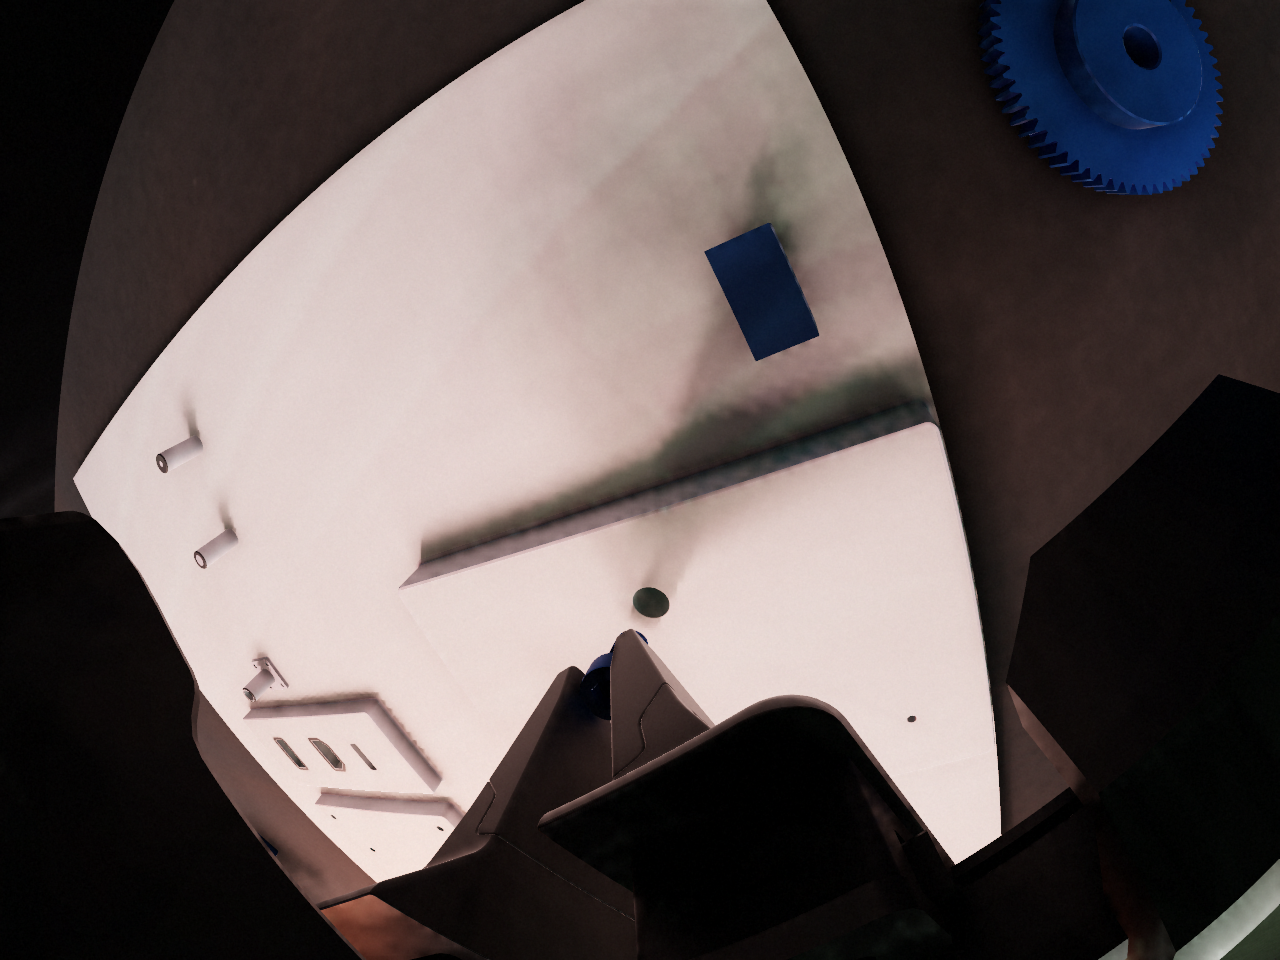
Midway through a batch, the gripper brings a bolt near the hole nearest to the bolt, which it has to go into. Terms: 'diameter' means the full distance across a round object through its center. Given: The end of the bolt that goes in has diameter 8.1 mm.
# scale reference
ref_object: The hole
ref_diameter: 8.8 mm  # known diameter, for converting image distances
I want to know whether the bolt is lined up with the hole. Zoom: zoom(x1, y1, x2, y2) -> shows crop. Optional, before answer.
zoom(590, 550, 720, 680)
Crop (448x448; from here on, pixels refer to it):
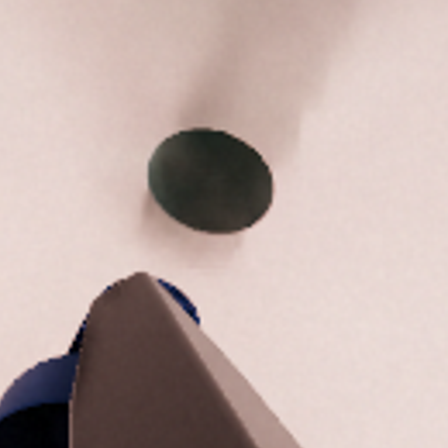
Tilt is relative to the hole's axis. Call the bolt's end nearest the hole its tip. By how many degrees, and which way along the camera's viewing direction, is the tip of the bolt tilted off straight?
19° away from the camera
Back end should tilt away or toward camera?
away
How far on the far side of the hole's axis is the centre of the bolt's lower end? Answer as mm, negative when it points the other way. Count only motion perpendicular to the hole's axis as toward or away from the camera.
9.8
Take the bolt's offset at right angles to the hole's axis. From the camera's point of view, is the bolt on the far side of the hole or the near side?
The far side
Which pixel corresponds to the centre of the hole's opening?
[210, 182]
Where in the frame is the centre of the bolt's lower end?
[144, 326]
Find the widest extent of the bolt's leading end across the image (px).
114 px
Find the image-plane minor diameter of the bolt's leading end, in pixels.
103 px
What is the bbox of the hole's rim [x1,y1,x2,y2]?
[148, 130, 272, 233]
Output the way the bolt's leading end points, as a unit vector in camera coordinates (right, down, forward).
[0.15, -0.10, 0.98]
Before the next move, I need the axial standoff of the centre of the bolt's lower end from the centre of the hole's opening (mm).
5.8 mm
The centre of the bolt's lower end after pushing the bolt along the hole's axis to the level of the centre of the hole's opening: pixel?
[164, 276]
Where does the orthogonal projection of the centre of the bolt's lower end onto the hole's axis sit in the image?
[191, 231]
